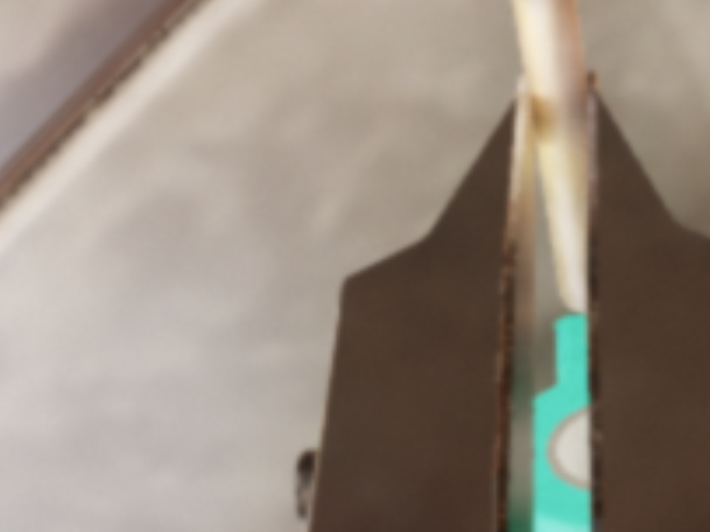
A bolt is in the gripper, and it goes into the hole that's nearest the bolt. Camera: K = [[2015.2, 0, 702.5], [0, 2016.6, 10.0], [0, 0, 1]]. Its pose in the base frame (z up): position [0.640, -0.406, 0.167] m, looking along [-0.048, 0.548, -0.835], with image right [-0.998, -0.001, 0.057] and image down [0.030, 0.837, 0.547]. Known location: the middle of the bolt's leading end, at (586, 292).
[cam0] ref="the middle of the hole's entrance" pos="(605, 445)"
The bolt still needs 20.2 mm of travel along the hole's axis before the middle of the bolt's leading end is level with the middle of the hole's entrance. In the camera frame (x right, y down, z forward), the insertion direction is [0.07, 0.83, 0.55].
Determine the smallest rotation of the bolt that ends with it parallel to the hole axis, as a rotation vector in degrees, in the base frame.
[15, 1, 1]

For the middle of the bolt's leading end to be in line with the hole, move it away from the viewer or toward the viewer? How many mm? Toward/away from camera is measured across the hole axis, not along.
Away, 0.1 mm

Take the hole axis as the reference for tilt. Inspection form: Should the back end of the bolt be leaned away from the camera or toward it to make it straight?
The back end should be leaned 15° away from the camera.

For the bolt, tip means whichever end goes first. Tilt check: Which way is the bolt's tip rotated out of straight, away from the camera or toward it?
The tip is rotated 15° away from the camera.

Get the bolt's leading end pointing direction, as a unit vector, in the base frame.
[-0.05, 0.96, -0.26]

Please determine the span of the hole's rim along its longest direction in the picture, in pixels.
99 px

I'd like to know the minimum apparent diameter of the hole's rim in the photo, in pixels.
71 px

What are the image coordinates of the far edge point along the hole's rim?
(600, 410)

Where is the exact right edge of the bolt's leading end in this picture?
(613, 288)

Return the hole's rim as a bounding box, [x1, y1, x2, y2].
[556, 410, 653, 482]

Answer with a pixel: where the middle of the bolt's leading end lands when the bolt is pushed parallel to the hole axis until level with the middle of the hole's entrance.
(608, 445)
